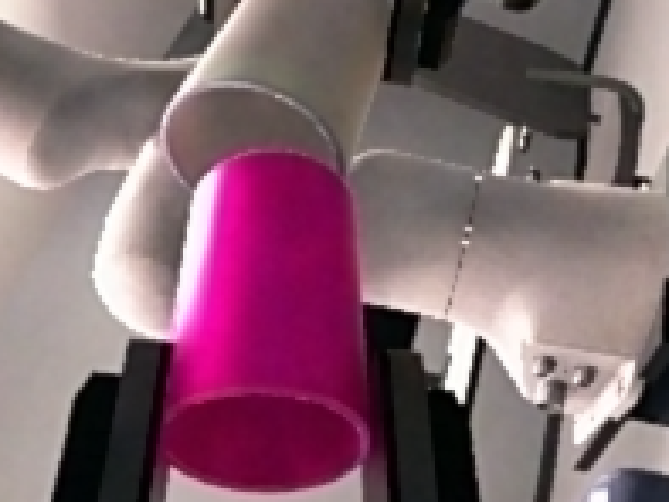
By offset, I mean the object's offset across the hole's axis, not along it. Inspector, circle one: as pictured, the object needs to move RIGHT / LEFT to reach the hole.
Left
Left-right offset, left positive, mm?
-7 mm
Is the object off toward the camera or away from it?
away
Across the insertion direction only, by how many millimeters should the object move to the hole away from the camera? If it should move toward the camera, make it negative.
-3 mm
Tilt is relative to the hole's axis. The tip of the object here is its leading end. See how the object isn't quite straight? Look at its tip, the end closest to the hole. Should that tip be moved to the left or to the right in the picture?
Right
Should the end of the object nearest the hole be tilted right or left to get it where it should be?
right
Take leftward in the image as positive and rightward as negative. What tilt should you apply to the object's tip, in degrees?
-15°
